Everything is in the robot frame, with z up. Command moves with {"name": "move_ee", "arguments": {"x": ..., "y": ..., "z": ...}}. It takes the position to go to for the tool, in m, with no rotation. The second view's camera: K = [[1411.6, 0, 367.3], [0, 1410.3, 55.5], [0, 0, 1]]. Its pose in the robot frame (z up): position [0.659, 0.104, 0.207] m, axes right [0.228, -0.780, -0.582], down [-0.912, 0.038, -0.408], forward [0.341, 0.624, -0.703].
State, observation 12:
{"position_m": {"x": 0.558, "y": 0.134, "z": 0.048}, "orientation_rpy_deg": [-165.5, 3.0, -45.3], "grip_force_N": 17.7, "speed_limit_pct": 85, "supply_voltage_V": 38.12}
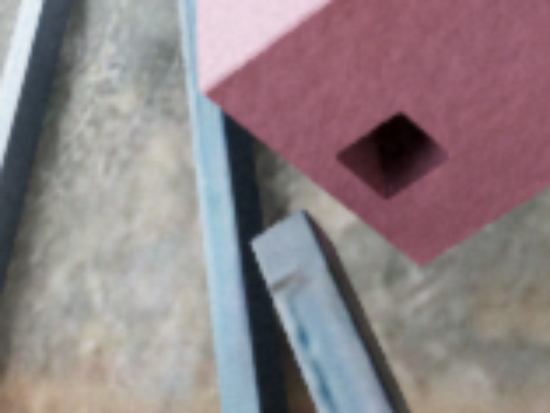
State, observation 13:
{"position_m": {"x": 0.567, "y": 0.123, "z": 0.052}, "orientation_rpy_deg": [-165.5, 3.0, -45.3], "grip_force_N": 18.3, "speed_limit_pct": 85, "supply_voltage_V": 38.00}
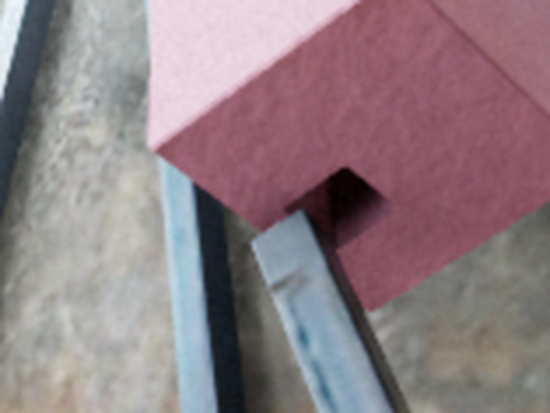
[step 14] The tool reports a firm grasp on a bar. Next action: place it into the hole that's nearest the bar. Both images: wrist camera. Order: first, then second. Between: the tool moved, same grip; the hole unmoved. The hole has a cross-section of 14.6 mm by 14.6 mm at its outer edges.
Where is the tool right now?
{"x": 0.567, "y": 0.123, "z": 0.052}

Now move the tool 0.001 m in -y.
{"name": "move_ee", "arguments": {"x": 0.567, "y": 0.122, "z": 0.052}}

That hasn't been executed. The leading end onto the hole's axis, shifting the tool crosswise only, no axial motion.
{"name": "move_ee", "arguments": {"x": 0.571, "y": 0.115, "z": 0.048}}

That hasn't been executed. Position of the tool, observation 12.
{"x": 0.558, "y": 0.134, "z": 0.048}

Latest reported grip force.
18.3 N
